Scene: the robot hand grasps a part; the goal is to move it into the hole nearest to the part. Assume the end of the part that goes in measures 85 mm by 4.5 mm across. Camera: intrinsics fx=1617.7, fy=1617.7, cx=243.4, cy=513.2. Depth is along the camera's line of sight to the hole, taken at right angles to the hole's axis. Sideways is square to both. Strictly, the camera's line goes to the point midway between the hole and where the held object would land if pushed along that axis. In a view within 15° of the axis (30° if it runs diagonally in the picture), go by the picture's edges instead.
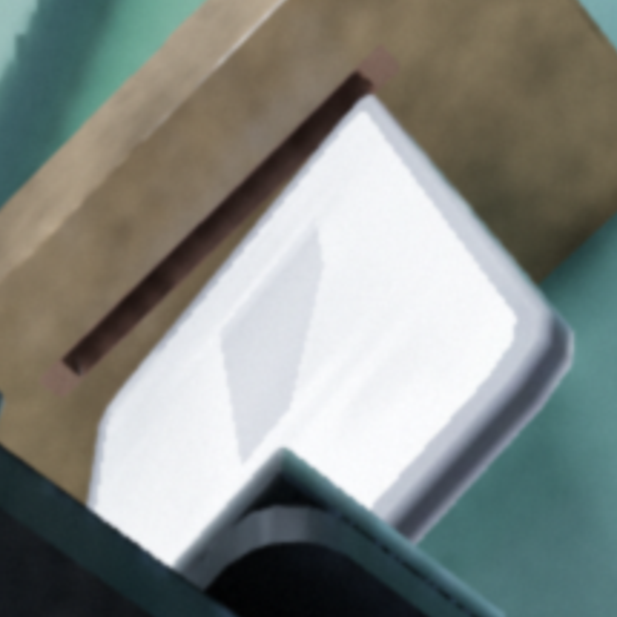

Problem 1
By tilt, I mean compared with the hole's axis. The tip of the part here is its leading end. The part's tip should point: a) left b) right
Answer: a
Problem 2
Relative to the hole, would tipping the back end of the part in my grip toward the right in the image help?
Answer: Yes
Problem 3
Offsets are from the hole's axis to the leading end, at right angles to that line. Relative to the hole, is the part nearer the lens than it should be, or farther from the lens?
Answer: Farther
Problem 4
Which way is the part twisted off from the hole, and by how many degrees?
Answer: Counterclockwise, 7°
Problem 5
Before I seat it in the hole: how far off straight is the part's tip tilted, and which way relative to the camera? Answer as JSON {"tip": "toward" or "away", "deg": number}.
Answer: {"tip": "away", "deg": 12}
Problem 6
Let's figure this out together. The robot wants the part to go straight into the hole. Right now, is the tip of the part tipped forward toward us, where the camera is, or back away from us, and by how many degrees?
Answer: Back away from us, 12 degrees.
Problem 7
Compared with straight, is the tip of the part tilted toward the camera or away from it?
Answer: The tip is tilted 12° away from the camera.
